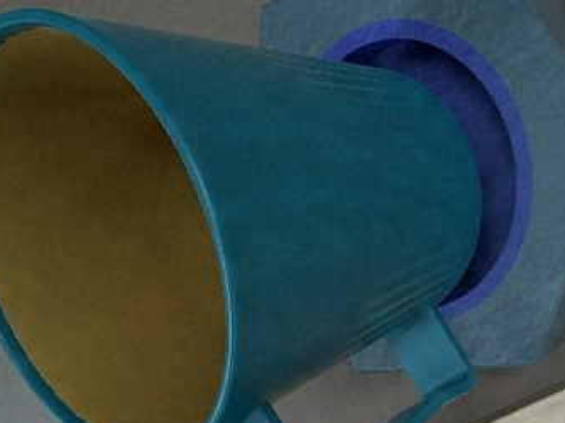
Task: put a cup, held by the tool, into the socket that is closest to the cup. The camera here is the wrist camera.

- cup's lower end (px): (379, 200)
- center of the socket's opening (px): (397, 184)
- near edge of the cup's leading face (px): (481, 176)
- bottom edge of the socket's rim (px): (425, 310)
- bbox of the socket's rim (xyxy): [297, 38, 516, 309]
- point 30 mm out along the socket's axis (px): (333, 199)
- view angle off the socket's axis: 34°
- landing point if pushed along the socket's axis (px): (385, 199)
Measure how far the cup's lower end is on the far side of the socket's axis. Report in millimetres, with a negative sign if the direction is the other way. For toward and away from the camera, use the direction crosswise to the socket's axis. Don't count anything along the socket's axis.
5
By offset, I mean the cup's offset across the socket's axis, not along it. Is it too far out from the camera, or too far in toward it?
Too far out from the camera, 5 mm.
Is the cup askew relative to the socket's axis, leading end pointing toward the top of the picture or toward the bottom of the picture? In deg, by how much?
down, 1°
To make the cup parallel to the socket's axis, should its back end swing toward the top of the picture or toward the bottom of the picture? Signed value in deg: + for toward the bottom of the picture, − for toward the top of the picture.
1
